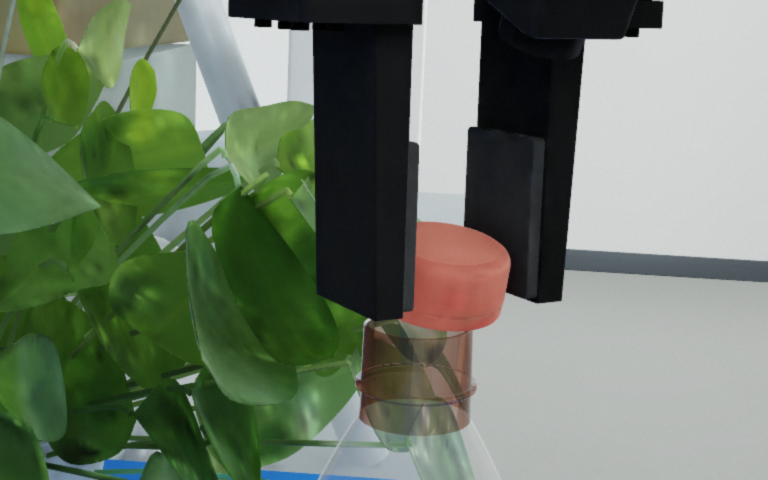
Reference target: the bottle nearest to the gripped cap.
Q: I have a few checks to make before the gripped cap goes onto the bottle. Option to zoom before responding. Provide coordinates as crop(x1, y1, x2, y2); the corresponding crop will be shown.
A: crop(310, 130, 590, 410)
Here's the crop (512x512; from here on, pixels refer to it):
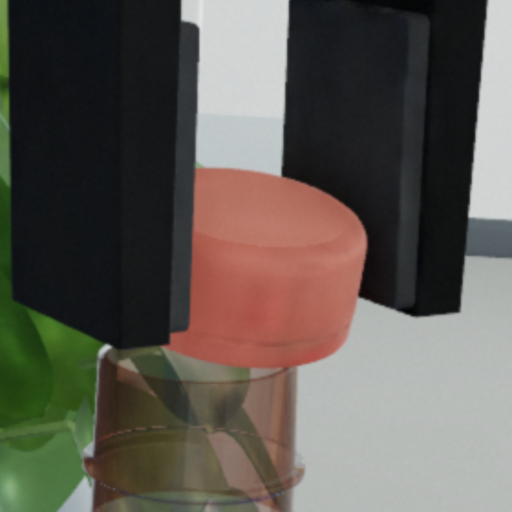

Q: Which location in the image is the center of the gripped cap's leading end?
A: [231, 317]

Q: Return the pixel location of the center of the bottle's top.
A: [198, 356]

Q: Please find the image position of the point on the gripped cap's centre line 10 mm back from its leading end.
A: [243, 243]

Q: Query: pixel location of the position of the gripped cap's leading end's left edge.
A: [114, 300]

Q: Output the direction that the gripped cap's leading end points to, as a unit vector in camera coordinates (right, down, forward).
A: [-0.13, 0.92, 0.37]

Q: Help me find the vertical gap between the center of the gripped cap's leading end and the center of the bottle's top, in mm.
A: 6.1 mm

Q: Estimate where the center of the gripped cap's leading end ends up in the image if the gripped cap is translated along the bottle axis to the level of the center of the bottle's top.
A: [228, 364]

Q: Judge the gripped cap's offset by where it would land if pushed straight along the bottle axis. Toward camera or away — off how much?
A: 2.8 mm toward the camera.

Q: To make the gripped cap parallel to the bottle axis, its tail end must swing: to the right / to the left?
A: left

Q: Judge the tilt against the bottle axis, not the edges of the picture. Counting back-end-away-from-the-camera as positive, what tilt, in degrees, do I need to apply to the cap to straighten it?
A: 9.9 degrees

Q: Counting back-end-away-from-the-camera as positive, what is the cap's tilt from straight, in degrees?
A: -9.9 degrees
